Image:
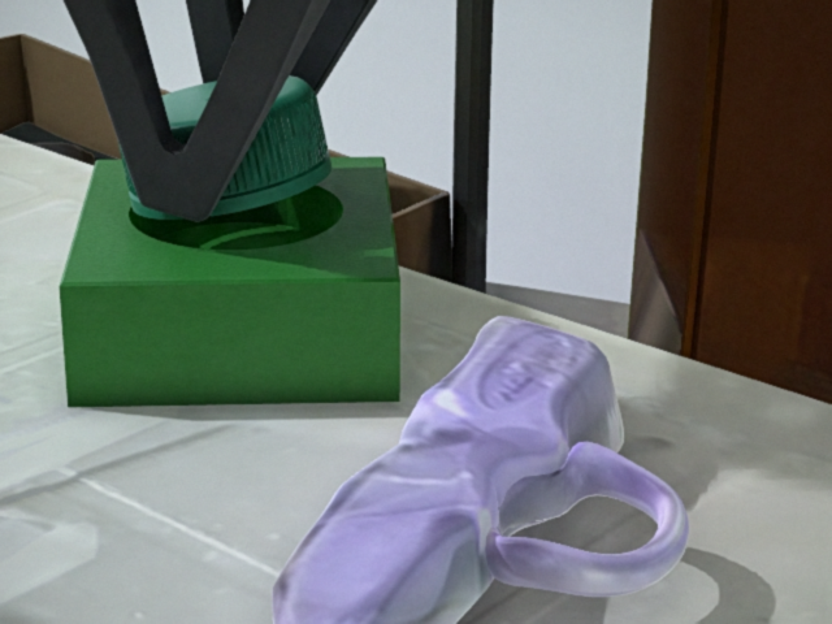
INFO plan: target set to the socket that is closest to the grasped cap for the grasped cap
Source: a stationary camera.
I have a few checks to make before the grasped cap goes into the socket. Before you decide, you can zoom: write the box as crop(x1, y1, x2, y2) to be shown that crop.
crop(30, 0, 440, 410)
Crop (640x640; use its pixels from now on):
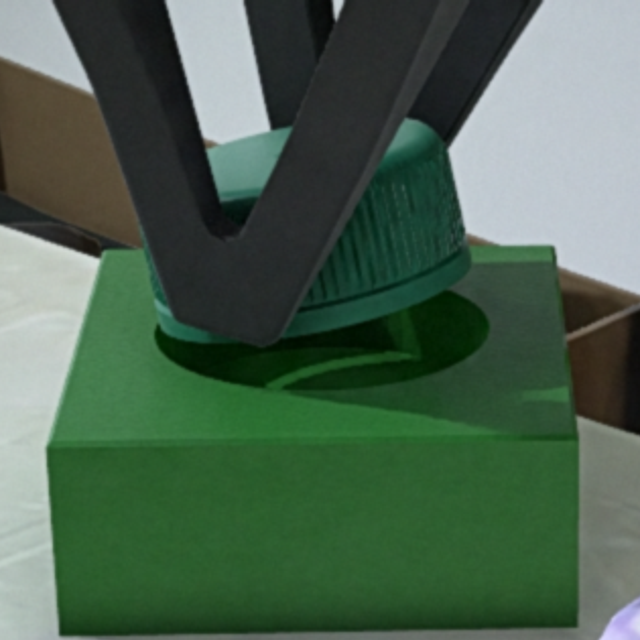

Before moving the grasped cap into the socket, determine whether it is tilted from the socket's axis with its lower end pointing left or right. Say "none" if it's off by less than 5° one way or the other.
right

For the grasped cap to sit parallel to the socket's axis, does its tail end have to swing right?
yes

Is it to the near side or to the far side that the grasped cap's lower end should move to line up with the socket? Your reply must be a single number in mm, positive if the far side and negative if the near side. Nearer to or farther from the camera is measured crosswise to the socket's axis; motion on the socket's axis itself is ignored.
-0.2

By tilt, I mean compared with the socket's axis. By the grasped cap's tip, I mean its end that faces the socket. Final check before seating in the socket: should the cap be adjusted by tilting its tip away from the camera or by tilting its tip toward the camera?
It should be adjusted by tilting its tip 5.6° away from the camera.
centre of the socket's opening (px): (322, 328)
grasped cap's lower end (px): (316, 290)
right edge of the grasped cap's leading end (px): (472, 260)
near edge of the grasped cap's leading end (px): (314, 332)
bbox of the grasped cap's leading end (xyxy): [160, 242, 472, 343]
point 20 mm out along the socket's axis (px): (318, 188)
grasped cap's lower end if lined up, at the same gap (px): (321, 291)
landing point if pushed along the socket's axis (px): (317, 328)
